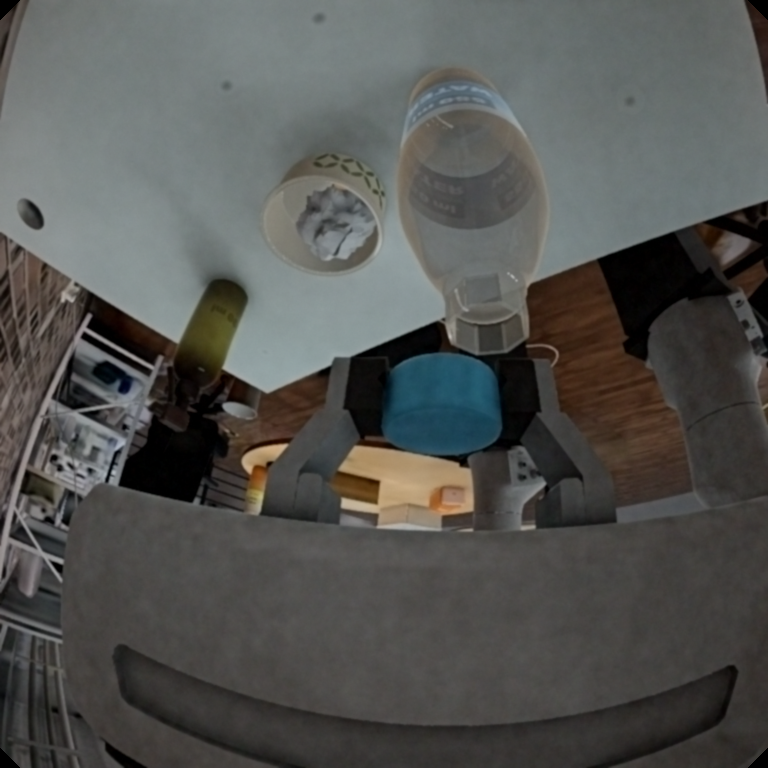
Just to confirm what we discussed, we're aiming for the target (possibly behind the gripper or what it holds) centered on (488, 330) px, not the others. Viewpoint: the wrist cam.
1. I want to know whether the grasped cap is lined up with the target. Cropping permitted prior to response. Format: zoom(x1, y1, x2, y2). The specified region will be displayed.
zoom(320, 210, 610, 500)
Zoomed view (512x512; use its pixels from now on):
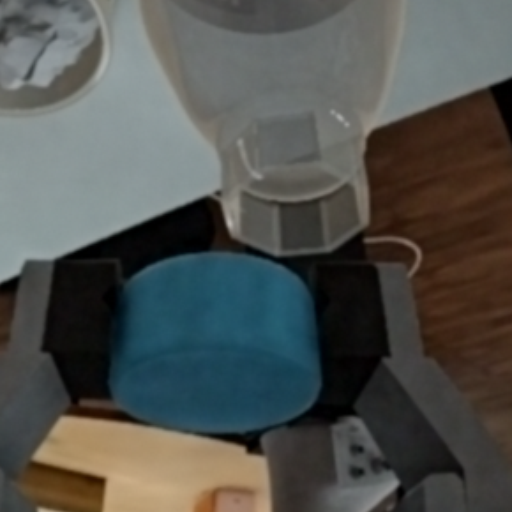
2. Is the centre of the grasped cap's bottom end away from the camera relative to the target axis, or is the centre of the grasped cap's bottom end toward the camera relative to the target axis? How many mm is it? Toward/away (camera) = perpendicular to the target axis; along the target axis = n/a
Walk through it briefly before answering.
Leading end at (214, 309), target at (296, 212)
Gap along the axis ≈ 16.4 mm
Pushed straight on, it lands at (216, 225)
Its miss has a component of 10.4 px away from the camera
Scale that way ≈ 3.7 px/mm
Offset = 10.4 / 3.7 = 2.8 mm
Answer: away, 2.8 mm
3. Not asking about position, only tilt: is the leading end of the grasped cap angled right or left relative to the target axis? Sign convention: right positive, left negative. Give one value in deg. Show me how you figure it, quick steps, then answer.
Leading end at (214, 309)
10 mm back along its center line: (215, 366)
If it were straight, that would be at (212, 367)
The difference has a component of 2.2 px right
At about 6.72 px/mm, that's 2.2 / 6.72 = 0.3 mm
Its tail end leans asin(0.3 / 10) = 2° that way, so its leading end points left
Answer: -2
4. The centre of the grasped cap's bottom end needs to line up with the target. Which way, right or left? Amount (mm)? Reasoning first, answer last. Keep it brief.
Leading end at (214, 309), target at (296, 212)
Gap along the axis ≈ 16.4 mm
Pushed straight on, it lands at (216, 225)
Its miss has a component of 80.9 px left
Scale that way ≈ 5.96 px/mm
Offset = 80.9 / 5.96 = 13.6 mm
Answer: right, 13.6 mm
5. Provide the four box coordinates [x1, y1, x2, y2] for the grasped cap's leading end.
[115, 248, 313, 355]
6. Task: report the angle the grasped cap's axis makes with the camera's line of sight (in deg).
58°
